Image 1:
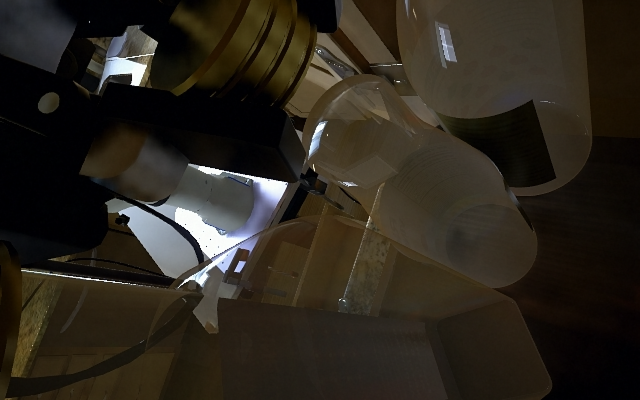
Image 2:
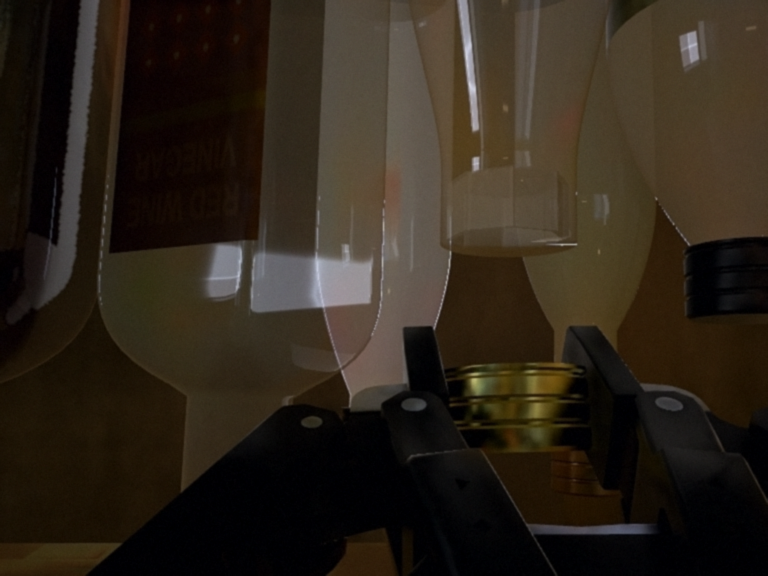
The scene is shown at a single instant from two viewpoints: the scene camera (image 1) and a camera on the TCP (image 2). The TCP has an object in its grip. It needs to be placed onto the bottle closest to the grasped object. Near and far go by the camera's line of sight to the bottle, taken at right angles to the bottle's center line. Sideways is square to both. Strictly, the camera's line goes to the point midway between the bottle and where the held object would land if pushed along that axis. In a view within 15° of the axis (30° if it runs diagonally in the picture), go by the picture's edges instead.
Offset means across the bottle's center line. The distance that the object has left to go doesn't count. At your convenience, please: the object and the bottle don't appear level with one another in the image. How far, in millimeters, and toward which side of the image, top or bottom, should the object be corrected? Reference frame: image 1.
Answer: Toward the top, 3.3 mm
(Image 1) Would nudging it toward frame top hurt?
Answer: No
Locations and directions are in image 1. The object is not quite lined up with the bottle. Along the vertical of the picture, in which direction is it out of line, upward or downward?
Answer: Downward
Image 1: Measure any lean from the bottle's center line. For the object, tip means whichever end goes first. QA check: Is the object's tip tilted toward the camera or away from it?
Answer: The tip is tilted 5.3° toward the camera.
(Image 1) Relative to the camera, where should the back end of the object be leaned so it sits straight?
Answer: Toward the camera
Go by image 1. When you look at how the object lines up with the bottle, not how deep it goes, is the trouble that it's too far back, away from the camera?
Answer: Yes
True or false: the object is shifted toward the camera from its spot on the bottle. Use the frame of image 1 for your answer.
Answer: False
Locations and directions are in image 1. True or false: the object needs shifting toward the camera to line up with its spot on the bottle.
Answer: True
